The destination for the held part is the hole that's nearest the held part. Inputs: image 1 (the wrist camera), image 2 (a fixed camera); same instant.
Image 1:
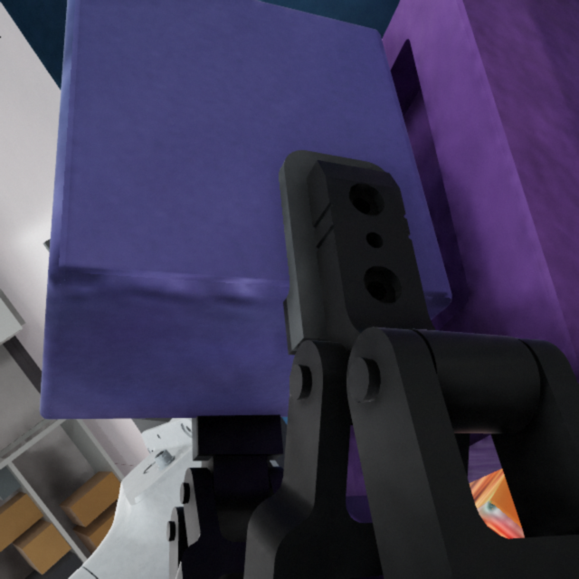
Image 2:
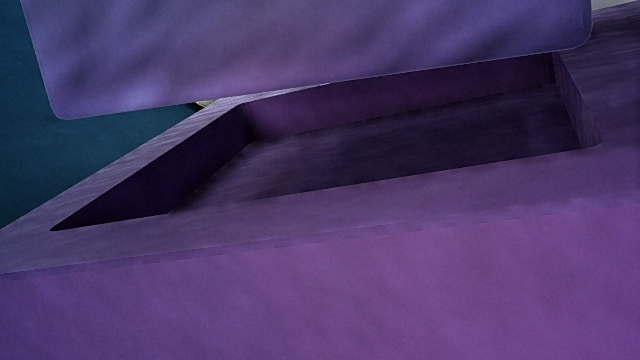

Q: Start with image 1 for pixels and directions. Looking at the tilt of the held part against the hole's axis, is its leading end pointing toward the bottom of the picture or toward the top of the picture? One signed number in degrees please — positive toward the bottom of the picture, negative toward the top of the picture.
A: -1

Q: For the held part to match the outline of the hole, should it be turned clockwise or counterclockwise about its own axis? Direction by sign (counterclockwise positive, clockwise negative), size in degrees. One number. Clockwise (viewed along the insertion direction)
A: +1

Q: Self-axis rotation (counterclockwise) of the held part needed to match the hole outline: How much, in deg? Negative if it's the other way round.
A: +1

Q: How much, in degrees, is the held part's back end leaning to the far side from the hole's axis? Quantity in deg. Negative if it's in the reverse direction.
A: -6

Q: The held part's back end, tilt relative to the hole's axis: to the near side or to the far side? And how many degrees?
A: 6° to the near side

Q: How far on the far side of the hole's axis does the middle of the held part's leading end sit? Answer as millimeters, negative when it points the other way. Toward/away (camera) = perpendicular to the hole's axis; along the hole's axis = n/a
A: -4.5

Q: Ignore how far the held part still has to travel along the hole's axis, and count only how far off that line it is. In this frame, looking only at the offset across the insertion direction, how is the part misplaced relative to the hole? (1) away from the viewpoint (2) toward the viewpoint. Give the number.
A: 2
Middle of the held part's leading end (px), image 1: (346, 238)
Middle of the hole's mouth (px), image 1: (371, 242)
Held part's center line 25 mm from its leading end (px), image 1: (253, 228)
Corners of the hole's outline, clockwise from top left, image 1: (408, 35), (471, 299), (339, 422), (317, 211)
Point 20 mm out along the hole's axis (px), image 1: (299, 234)
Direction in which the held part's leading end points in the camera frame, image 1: [0.93, 0.06, 0.37]
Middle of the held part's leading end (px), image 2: (348, 60)
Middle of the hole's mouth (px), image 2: (342, 115)
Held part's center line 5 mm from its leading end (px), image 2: (344, 32)
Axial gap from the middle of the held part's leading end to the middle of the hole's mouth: 8.7 mm
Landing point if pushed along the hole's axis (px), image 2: (360, 107)
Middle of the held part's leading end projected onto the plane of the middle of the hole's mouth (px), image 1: (378, 242)
